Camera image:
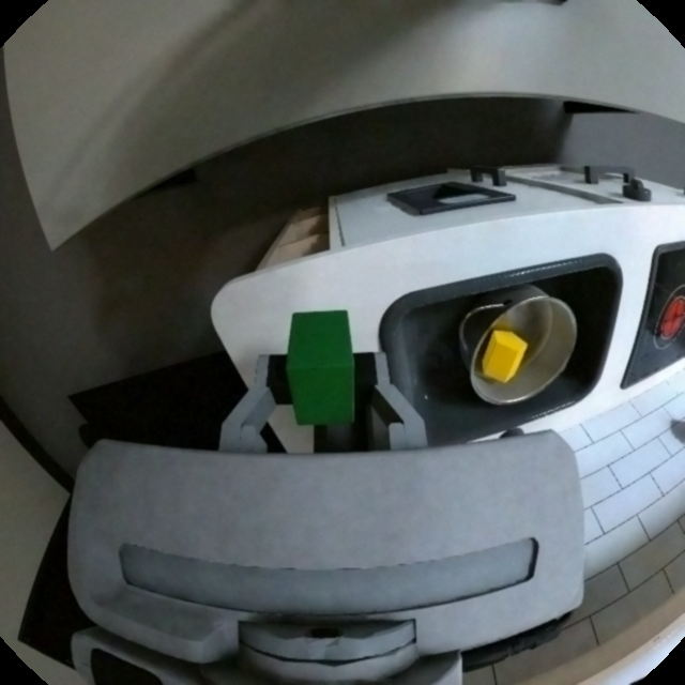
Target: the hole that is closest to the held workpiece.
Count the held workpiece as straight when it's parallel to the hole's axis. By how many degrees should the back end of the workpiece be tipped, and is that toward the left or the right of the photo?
7°, toward the right.
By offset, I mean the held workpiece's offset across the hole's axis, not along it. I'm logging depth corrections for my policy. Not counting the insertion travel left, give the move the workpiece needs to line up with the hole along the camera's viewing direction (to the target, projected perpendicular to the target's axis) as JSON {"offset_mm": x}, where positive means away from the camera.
{"offset_mm": 4.1}
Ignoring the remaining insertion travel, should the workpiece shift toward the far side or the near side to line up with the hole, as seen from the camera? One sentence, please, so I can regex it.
It should shift toward the far side.
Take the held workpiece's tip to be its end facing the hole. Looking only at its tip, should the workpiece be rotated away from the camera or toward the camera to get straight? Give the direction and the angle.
Away from the camera, 13°
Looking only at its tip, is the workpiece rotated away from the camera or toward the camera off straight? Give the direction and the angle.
Toward the camera, 13°
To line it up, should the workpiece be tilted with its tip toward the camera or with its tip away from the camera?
Tilt it 13° with its tip away from the camera.
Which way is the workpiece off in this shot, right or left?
It's off to the left.
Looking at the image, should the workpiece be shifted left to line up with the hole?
No
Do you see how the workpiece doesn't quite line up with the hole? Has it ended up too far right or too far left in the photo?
It's ended up too far left.
